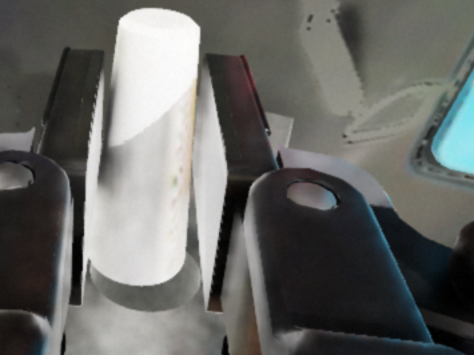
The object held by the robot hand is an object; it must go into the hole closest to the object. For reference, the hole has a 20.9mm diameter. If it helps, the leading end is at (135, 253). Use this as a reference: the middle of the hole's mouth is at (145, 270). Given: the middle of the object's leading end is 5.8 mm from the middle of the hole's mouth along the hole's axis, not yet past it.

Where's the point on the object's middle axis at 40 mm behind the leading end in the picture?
(157, 46)

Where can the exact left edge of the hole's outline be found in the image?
(90, 263)

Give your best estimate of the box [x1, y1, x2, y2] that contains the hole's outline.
[90, 235, 200, 311]

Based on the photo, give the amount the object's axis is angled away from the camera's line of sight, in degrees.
51 degrees

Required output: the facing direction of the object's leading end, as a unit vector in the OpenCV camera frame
[-0.07, 0.90, 0.42]

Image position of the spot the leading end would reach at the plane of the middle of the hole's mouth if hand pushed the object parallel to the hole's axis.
(133, 277)

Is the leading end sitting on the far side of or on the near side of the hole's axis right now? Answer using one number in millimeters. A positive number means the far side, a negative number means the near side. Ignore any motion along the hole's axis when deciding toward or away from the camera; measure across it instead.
-2.3

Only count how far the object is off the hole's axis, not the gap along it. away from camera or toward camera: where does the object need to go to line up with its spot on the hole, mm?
away from camera, 2.3 mm
